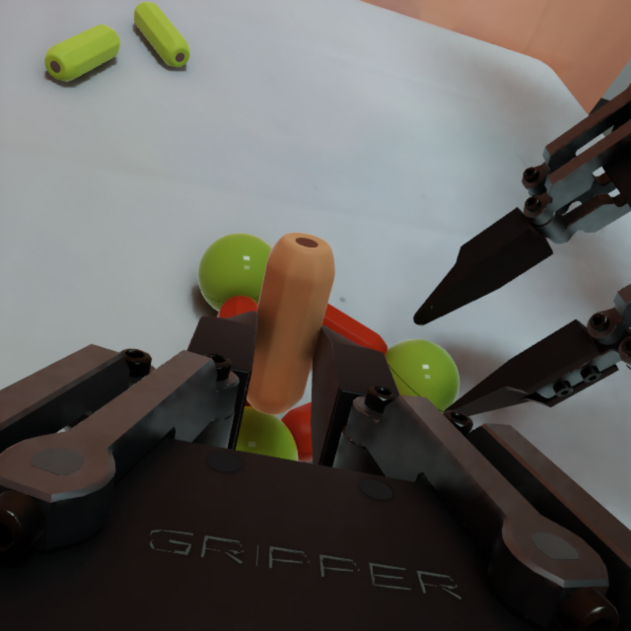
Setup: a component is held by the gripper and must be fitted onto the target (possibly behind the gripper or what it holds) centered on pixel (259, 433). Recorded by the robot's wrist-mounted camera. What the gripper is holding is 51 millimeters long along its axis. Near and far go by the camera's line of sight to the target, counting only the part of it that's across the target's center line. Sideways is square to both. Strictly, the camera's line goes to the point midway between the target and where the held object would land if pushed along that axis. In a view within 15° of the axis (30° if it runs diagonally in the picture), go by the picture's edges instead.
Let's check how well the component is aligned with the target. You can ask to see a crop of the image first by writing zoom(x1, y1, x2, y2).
zoom(90, 190, 450, 550)
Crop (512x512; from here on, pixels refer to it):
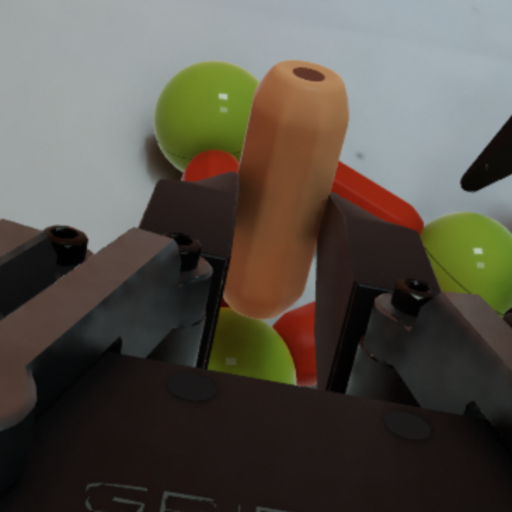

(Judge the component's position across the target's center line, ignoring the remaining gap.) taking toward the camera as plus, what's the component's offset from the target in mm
-1.5 mm

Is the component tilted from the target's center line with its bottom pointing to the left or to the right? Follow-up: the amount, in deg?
13 degrees right

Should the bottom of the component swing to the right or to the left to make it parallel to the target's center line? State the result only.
Left

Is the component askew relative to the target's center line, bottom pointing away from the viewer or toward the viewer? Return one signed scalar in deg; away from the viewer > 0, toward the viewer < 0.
-16

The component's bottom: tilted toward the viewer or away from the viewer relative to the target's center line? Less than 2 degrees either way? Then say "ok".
Toward

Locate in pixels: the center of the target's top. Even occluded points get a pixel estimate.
[242, 346]

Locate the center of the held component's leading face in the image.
[255, 301]

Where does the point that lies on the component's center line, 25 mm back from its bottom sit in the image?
[280, 196]

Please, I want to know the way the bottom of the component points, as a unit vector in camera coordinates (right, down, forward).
[-0.22, 0.87, 0.44]

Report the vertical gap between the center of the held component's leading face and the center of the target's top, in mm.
13.7

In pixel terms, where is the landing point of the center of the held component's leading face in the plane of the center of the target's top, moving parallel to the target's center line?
[236, 336]
